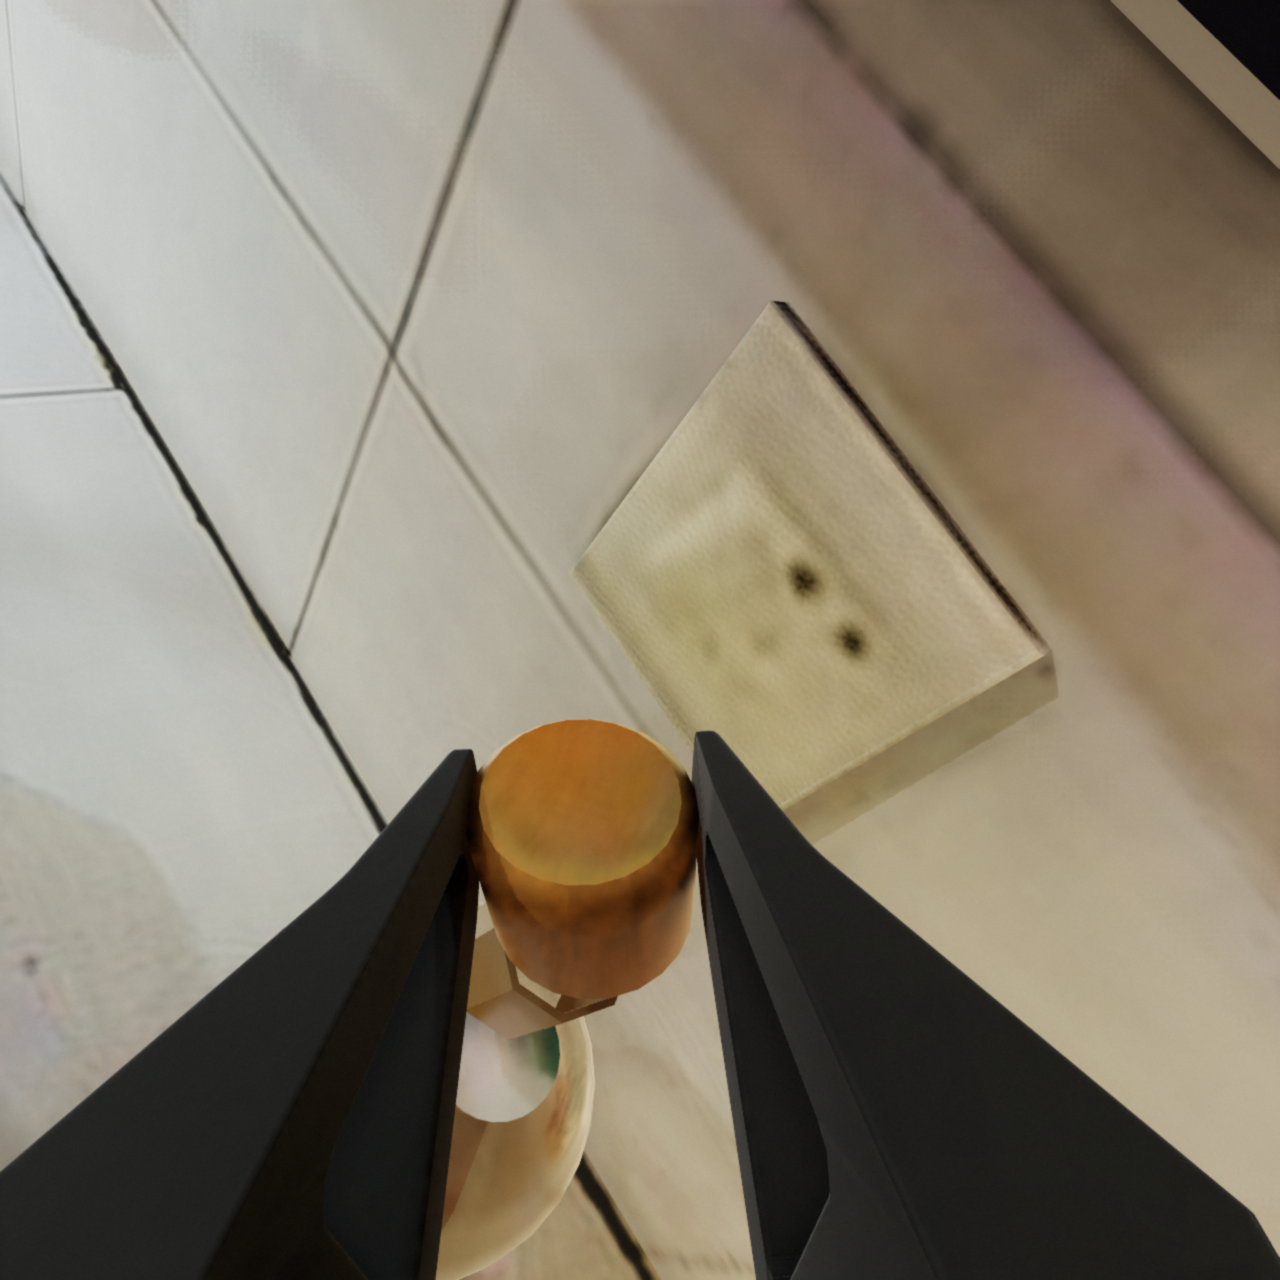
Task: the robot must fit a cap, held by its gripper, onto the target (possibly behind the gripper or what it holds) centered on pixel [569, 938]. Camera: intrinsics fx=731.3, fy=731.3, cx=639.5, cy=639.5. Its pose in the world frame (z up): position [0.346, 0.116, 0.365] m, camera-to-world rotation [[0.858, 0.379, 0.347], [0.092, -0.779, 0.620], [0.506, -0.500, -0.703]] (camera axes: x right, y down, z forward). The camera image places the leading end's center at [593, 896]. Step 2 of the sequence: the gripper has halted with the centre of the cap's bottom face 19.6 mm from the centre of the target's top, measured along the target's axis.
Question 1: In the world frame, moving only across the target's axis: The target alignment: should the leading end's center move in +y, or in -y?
-y

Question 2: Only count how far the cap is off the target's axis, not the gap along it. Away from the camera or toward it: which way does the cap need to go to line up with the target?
away

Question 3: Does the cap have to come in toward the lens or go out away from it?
out

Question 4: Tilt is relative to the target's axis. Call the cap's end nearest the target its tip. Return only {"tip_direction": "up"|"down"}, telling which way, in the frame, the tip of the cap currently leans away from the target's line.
{"tip_direction": "down"}

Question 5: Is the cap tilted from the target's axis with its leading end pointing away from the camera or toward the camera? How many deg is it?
away, 18.3°

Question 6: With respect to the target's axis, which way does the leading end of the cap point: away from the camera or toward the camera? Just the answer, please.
away

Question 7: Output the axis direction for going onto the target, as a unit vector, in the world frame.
[0.00, 0.00, -1.00]

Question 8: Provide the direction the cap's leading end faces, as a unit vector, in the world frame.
[0.48, -0.17, -0.86]

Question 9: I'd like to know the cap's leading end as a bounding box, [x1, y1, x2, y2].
[491, 813, 693, 999]

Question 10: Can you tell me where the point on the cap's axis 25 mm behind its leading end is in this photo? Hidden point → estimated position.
[592, 808]

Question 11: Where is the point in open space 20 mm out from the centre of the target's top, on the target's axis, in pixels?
[621, 912]

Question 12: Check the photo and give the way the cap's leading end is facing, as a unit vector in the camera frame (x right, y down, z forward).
[-0.04, 0.75, 0.67]

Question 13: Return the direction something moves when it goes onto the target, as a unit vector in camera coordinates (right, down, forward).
[-0.51, 0.50, 0.70]

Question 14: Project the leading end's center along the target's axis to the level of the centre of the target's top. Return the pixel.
[544, 923]

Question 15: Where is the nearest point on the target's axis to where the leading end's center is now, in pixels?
[620, 913]

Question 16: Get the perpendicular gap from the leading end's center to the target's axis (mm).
6 mm
